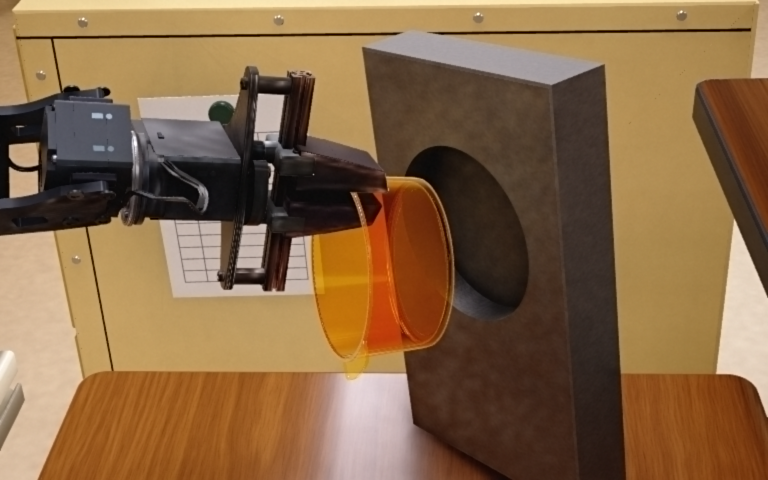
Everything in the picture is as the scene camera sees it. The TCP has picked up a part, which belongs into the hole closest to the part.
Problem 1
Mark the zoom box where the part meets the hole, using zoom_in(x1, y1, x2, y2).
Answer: zoom_in(360, 130, 670, 440)
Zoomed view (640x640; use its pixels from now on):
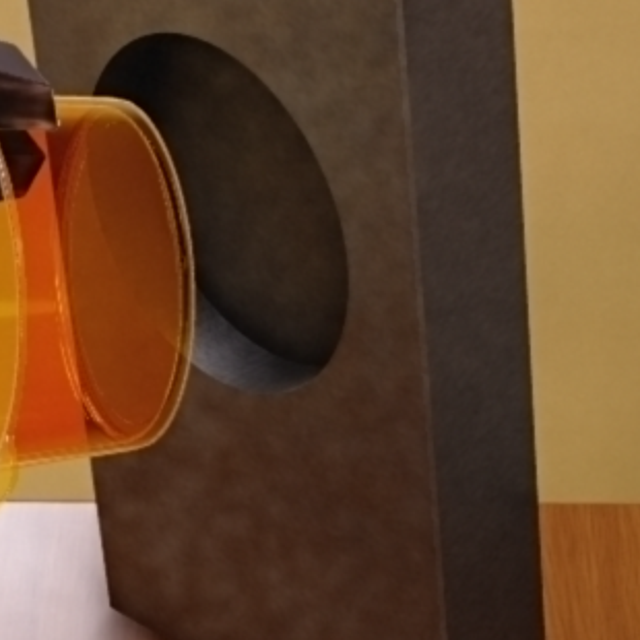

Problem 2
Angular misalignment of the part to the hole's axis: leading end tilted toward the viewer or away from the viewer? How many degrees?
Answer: 10° toward

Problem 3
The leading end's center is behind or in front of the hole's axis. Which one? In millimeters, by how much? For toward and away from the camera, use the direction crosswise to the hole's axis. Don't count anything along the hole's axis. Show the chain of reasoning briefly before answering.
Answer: Leading end at [126, 273], hole at [210, 216]
Gap along the axis ≈ 21.2 mm
Pushed straight in, it lands at [196, 240]
Its miss has a component of 23.0 px away from the viewer
Scale that way ≈ 2.58 px/mm
Offset = 23.0 / 2.58 = 8.9 mm
Answer: 8.9 mm behind
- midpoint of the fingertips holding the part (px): [46, 120]
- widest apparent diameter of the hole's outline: 384 px
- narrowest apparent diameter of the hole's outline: 226 px
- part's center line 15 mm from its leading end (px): [63, 277]
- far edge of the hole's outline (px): [114, 261]
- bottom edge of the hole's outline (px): [292, 390]
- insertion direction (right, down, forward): [0.77, -0.35, 0.53]
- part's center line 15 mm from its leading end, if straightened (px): [74, 297]
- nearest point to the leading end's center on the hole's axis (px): [139, 249]
